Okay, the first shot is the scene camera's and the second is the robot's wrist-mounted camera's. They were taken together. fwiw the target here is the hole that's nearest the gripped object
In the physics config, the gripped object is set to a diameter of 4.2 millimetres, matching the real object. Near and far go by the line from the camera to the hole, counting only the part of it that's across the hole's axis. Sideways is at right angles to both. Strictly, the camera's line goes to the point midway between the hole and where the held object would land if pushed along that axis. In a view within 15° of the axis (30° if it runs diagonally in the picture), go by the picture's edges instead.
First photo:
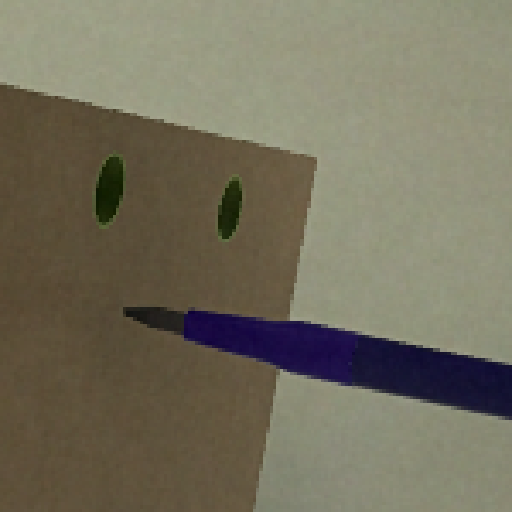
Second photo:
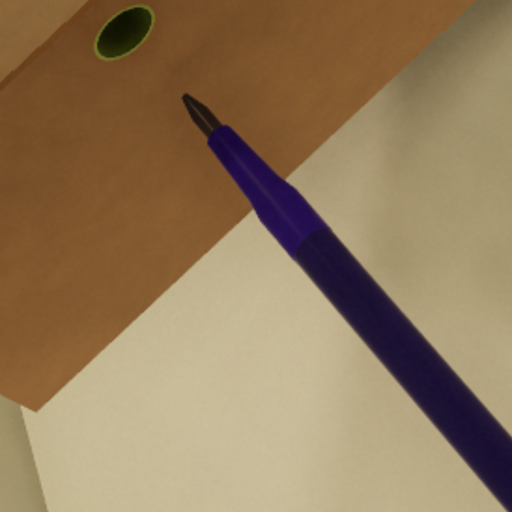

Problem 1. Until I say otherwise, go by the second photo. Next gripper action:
Move the gripped object 9 mm toward the camera. Then guide it straight in.
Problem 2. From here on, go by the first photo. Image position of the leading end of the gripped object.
(125, 311)
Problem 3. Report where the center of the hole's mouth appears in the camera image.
(109, 190)
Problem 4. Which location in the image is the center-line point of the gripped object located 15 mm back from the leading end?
(303, 348)
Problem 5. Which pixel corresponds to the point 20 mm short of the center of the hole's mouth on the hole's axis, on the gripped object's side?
(345, 237)
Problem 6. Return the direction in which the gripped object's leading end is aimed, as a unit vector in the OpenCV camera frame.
[-0.87, -0.13, 0.47]
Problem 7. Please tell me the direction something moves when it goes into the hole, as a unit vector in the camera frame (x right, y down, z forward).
[-0.87, -0.14, 0.48]
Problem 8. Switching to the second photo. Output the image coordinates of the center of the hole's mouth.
(124, 32)
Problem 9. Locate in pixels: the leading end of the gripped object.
(184, 96)
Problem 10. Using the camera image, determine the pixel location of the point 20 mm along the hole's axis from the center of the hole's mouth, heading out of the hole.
(256, 188)
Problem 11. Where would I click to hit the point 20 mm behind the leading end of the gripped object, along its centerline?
(316, 249)
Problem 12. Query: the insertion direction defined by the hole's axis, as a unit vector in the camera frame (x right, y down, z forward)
[-0.55, -0.56, 0.62]
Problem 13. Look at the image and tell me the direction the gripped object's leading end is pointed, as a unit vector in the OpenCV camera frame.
[-0.55, -0.55, 0.63]
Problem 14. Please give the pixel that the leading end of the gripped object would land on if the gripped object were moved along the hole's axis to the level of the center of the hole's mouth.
(164, 72)
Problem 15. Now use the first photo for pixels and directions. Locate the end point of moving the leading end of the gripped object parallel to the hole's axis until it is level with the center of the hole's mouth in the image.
(87, 302)
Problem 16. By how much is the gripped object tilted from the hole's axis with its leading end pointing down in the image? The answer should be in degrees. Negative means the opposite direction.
1
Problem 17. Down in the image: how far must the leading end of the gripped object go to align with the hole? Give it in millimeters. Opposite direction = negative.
-9
